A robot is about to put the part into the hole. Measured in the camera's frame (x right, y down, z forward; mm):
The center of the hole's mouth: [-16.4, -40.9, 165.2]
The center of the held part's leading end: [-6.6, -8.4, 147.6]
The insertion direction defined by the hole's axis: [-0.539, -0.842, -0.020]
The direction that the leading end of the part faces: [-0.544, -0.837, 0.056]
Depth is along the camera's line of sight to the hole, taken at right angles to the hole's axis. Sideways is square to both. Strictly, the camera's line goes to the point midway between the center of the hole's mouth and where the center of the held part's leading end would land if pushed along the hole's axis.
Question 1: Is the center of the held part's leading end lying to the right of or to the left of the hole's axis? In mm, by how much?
Left, 8.9 mm

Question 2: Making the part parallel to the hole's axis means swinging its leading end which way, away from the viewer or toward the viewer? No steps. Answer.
Toward

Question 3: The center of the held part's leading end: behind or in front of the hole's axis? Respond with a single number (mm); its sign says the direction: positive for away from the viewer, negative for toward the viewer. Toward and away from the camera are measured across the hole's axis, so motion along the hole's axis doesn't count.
-18.5
